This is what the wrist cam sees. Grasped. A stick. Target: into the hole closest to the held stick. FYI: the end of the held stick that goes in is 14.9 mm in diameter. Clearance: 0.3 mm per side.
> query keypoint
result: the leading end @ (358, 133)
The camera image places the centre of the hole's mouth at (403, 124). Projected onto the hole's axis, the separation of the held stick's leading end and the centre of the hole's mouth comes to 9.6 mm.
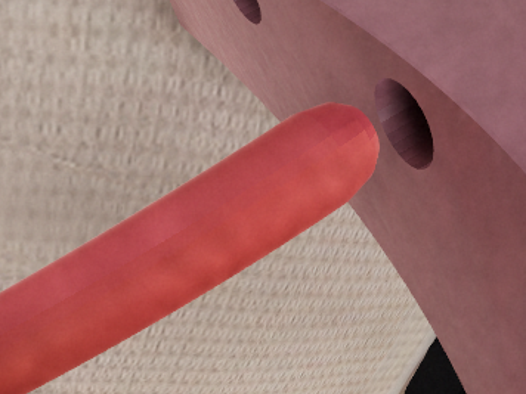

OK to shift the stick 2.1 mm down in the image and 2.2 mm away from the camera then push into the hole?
No. Swing the stick's rear end 3.3° up in the image and 11.0° away from the camera, pivoting on its leading end. Then make that move, and slide it straight in.
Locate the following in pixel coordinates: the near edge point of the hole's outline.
(423, 113)
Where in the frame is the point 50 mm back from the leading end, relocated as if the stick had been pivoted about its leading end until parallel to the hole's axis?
(78, 278)
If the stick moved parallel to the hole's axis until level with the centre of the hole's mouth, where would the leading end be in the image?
(402, 108)
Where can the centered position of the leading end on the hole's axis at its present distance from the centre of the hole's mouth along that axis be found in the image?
(360, 148)
